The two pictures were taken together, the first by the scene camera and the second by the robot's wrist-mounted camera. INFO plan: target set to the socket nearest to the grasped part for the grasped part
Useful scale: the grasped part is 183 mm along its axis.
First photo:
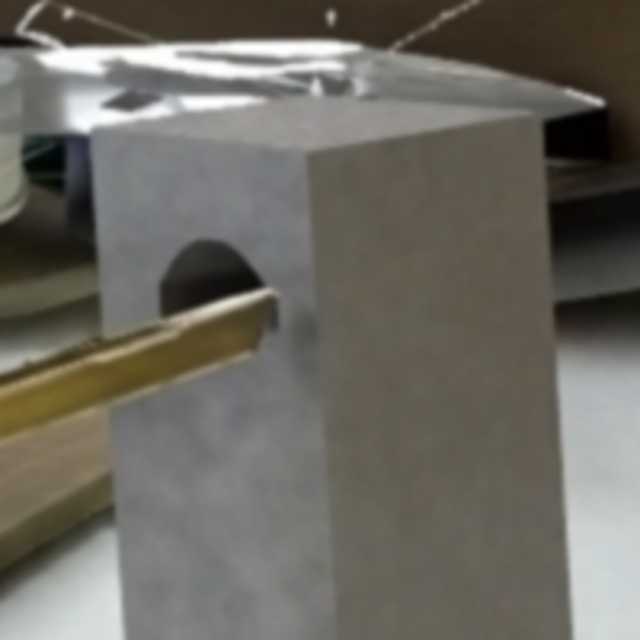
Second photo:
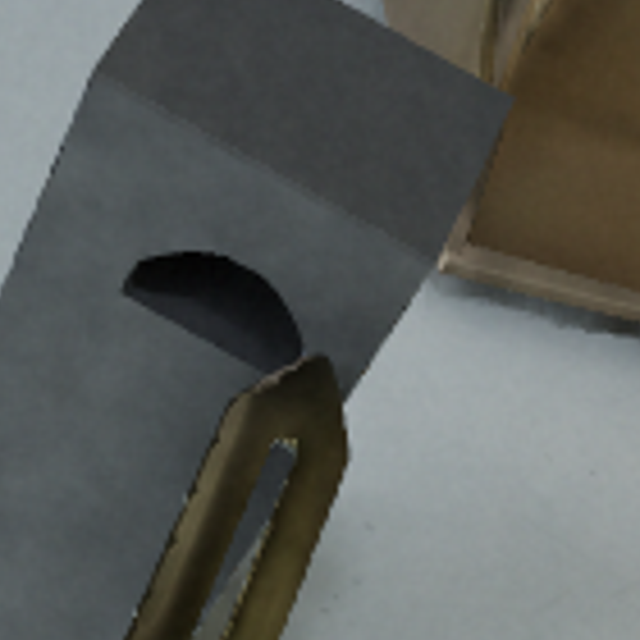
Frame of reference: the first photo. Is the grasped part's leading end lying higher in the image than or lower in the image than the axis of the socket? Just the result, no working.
Lower

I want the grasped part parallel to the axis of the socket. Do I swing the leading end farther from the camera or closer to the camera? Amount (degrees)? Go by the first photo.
Closer, 1°

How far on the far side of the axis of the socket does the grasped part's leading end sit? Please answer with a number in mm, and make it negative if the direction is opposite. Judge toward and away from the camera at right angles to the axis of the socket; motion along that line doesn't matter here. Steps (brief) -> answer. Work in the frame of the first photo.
The first photo: leading end at [274, 293], socket at [215, 289]
The second photo: leading end at [322, 357], socket at [223, 303]
Let g be the gap along the axis, d the offset away from the first photo's camera, and s the offset downward in the first photo
s ≈ 1.2 mm
In the first photo it looks -3.9 mm out along the axis: 0.81 g + 0.59 d = -3.9
In the second photo it looks 8.3 mm across the axis (right is positive): -0.96 d + 0.26 s = 8.3
Solving: g = 1.2 mm, d = -8.3 mm
Answer: -8.3

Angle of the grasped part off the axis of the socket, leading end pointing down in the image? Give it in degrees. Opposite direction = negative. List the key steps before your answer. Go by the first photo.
Leading end at [274, 293]
20 mm back along its center line: [46, 384]
If it were straight, that would be at [32, 346]
The difference has a component of 40.3 px down in the image
At about 15.86 px/mm, that's 40.3 / 15.86 = 2.5 mm
Its rear end leans asin(2.5 / 20) = 7° that way, so its leading end points up in the image
Answer: -7

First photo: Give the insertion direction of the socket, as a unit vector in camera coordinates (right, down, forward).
[0.82, -0.07, 0.56]

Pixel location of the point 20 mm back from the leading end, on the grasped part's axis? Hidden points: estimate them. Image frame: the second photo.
[236, 555]

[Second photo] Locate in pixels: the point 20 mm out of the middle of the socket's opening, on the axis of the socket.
[130, 467]

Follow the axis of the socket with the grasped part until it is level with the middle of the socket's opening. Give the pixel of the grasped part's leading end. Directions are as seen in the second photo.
[326, 348]

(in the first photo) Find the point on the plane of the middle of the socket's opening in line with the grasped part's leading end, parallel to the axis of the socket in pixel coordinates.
[286, 291]
